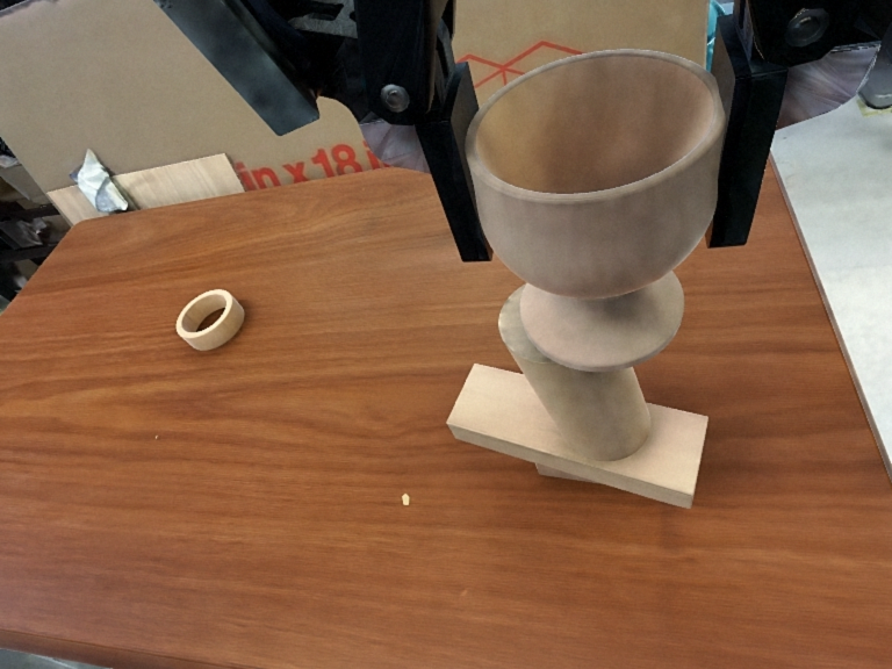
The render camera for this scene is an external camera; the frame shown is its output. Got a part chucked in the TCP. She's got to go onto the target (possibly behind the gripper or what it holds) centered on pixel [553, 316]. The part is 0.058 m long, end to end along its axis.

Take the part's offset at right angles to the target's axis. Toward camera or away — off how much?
1 mm toward the camera.

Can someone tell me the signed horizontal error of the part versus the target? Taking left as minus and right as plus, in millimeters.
+12 mm

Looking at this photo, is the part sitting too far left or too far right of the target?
It's sitting too far right.
